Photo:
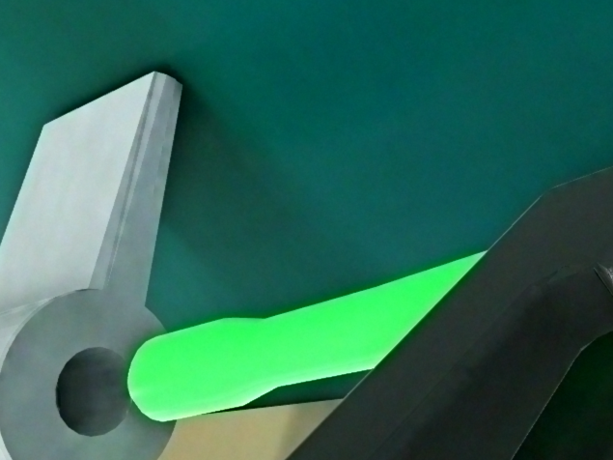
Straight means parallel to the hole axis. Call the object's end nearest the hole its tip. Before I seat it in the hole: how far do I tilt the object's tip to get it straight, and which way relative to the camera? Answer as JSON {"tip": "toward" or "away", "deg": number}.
{"tip": "away", "deg": 4.1}

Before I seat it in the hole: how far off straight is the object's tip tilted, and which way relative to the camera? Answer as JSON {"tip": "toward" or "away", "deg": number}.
{"tip": "toward", "deg": 4.1}

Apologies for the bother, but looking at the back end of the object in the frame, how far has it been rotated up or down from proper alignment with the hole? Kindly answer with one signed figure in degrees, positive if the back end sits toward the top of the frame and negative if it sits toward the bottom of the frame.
+1.8°

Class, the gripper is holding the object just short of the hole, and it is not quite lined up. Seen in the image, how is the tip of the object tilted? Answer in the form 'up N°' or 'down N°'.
down 1.8°
